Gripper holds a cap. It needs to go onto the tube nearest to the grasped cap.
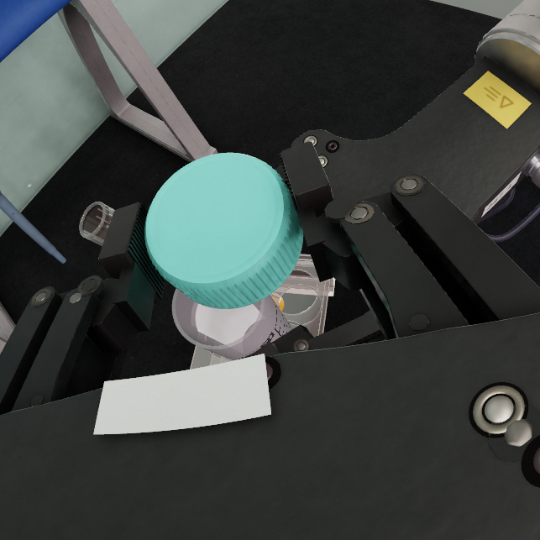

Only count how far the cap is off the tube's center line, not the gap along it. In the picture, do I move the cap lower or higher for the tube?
Move it lower in the picture.

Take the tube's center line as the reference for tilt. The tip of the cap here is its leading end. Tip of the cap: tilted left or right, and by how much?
Right by 2.9°

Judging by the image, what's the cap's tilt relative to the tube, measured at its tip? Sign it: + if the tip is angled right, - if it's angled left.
2.9°

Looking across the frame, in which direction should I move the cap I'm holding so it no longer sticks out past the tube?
To the left.

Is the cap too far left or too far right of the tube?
right
